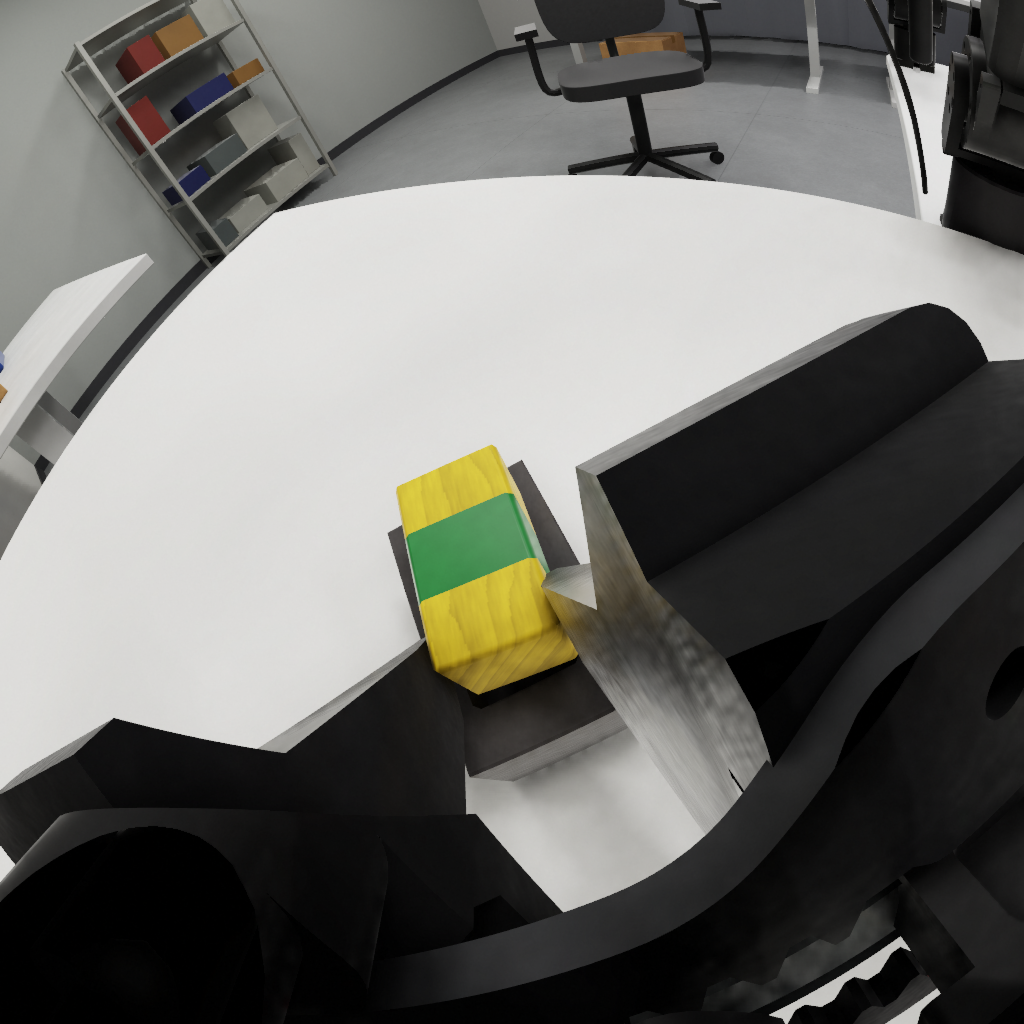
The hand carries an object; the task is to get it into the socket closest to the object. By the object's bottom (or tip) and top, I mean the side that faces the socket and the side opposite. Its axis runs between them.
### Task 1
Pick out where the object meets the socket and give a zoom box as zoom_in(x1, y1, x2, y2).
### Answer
zoom_in(260, 460, 670, 870)
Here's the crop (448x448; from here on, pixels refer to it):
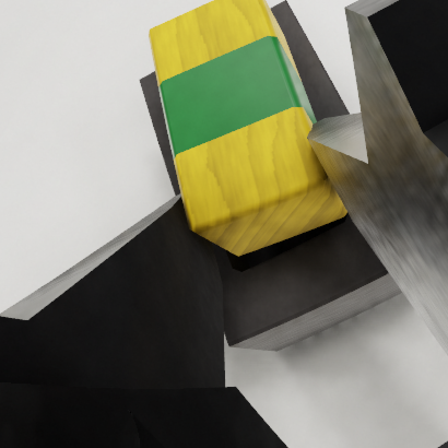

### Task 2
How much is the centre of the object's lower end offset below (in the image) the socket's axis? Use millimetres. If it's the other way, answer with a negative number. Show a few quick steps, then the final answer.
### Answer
Bottom at (261, 139), socket at (251, 151)
Gap along the axis ≈ 1.2 mm
Pushed straight in, it lands at (262, 141)
Its miss has a component of 8.2 px up in the image
Scale that way ≈ 4.32 px/mm
Offset = 8.2 / 4.32 = 1.9 mm
Answer: -1.9

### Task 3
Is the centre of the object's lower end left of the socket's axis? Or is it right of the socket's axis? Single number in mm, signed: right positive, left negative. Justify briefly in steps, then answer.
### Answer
Bottom at (261, 139), socket at (251, 151)
Gap along the axis ≈ 1.2 mm
Pushed straight in, it lands at (262, 141)
Its miss has a component of 11.7 px right
Scale that way ≈ 4.46 px/mm
Offset = 11.7 / 4.46 = 2.6 mm
Answer: 2.6

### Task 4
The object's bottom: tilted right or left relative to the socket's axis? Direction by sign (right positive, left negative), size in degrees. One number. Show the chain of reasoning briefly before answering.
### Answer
Bottom at (261, 139)
20 mm back along its center line: (227, 98)
If it were straight, that would be at (225, 98)
The difference has a component of 1.4 px right
At about 5.14 px/mm, that's 1.4 / 5.14 = 0.3 mm
Its top leans asin(0.3 / 20) = 1° that way, so its bottom points left
Answer: -1

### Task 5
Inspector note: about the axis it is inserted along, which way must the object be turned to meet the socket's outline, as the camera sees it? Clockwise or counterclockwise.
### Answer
counterclockwise

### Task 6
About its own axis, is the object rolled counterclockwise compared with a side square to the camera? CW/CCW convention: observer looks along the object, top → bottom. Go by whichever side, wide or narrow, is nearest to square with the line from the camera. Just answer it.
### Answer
No

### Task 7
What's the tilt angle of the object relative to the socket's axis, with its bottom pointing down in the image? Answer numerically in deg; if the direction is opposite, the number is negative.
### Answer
0

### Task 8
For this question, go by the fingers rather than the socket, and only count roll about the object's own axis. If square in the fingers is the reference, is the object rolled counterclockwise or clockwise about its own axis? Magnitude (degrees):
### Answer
Clockwise, 6°
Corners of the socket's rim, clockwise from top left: (170, 95), (265, 43), (351, 218), (235, 275)
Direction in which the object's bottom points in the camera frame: [0.29, 0.50, 0.82]
